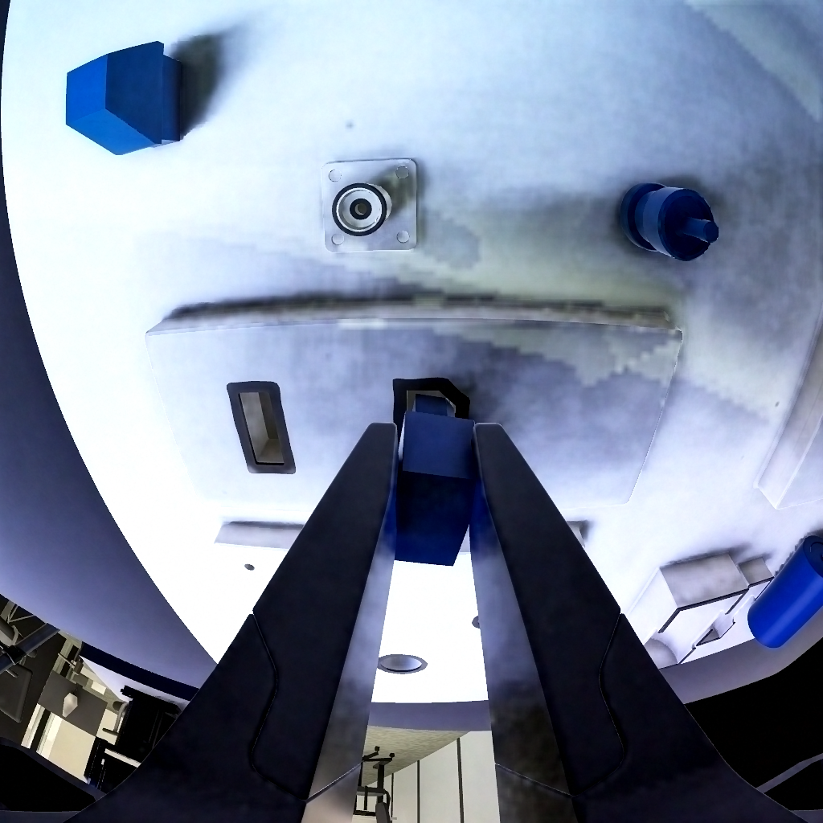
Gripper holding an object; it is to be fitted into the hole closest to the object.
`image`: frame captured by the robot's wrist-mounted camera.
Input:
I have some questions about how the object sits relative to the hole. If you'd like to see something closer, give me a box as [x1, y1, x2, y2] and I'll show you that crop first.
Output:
[280, 330, 530, 580]
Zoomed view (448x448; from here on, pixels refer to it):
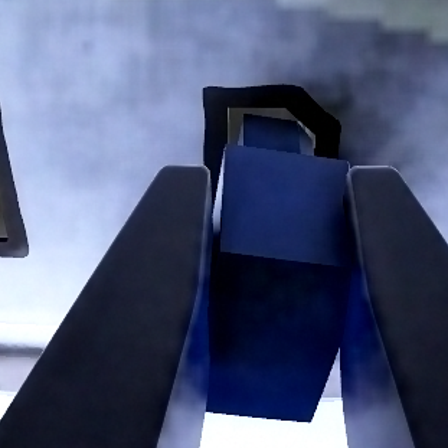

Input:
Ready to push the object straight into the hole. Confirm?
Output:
Yes. It's lined up and straight, so slide it straight in.
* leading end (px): [266, 179]
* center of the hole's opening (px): [270, 176]
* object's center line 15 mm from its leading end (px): [268, 266]
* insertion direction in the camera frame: [0.00, -0.52, 0.86]

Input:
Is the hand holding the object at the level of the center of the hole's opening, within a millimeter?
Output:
yes
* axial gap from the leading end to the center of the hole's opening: 0.7 mm
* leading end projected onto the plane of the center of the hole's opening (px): [266, 176]
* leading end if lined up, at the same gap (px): [271, 180]
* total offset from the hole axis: 0.5 mm
